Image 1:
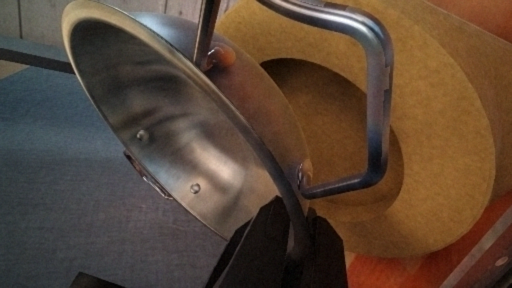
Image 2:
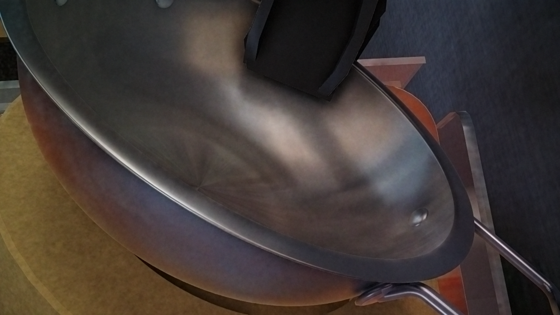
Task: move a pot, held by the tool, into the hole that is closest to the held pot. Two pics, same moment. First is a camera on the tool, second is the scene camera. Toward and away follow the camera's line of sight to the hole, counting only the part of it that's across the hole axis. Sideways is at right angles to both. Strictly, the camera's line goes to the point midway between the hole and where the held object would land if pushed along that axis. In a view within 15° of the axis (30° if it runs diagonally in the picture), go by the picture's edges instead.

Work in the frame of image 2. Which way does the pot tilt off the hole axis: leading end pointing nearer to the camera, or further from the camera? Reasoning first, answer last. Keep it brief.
Leading end at x=197, y=188
30 mm back along its center line: x=266, y=79
If it were straight, that would be at x=253, y=75
The difference has a component of 3.7 px further from the camera
At about 2.21 px/mm, that's 3.7 / 2.21 = 1.7 mm
Its back end leans asin(1.7 / 30) = 3° that way, so its leading end points nearer to the camera
Answer: nearer
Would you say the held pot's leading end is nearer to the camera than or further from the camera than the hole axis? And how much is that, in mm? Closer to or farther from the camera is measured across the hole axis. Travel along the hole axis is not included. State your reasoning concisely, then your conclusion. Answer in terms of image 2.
Image 2: leading end at x=197, y=188, hole at x=239, y=194
Image 1: leading end at x=234, y=112, hole at x=300, y=150
Let g be the gap along the axis, d the offset away from image 2's camera, and s the offset to the right in image 2
s ≈ -9.6 mm
In image 2 it looks -3.2 mm out along the axis: 0.81 g + 0.58 d + 0.02 s = -3.2
In image 1 it looks -28.3 mm across the axis (right is positive): 1.0 d = -28.3
Solving: g = 16.6 mm, d = -28.3 mm
Answer: 28.3 mm nearer
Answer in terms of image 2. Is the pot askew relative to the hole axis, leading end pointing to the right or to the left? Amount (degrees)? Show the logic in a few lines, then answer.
Leading end at x=197, y=188
30 mm back along its center line: x=266, y=79
If it were straight, that would be at x=253, y=75
The difference has a component of 13.1 px to the right
At about 5.21 px/mm, that's 13.1 / 5.21 = 2.5 mm
Its back end leans asin(2.5 / 30) = 5° that way, so its leading end points to the left
Answer: 5° left
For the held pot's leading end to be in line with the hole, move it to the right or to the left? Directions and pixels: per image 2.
right
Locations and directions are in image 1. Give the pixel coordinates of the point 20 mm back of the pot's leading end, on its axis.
x=197, y=144
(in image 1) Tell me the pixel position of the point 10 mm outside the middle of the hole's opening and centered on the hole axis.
x=288, y=163
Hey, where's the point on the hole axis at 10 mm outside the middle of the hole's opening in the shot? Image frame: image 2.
x=254, y=167
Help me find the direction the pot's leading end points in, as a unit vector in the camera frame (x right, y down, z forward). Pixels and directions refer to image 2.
[-0.51, 0.73, 0.46]
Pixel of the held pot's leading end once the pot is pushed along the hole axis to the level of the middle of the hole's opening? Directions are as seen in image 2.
x=172, y=240
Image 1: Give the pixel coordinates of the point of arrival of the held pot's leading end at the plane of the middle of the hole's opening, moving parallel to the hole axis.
x=260, y=93
